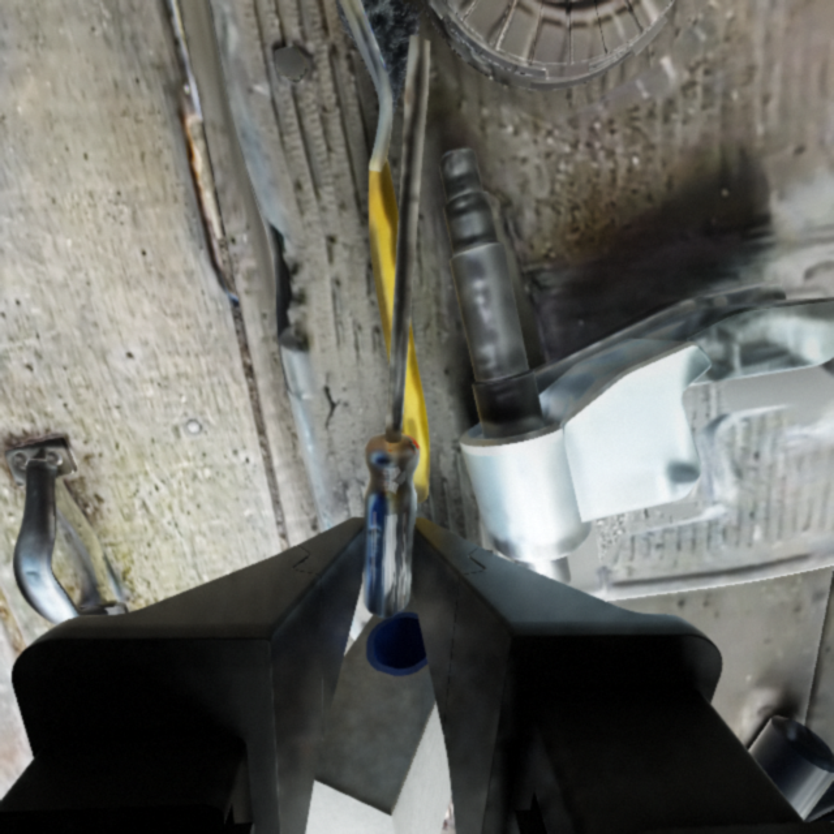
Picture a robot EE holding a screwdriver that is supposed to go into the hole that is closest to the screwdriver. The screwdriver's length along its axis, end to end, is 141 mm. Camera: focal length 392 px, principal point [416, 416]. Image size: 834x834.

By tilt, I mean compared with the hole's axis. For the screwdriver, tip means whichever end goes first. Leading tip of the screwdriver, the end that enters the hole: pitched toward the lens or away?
Away

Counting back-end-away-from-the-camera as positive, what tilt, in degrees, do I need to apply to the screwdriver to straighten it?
8 degrees

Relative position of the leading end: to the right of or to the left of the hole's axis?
Left

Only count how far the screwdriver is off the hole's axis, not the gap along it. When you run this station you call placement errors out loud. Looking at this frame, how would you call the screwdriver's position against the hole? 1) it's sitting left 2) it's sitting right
1

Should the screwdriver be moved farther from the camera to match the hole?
No

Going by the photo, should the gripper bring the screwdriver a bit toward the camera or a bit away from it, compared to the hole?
A bit toward the camera, 2.2 mm.

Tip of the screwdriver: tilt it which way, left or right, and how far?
9° to the right
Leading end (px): [385, 605]
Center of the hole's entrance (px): [403, 640]
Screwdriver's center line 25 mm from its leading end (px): [388, 539]
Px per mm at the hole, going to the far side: 2.5
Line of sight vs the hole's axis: 47°
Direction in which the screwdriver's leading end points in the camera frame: [-0.07, 0.94, 0.35]
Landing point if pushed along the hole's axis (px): [390, 638]
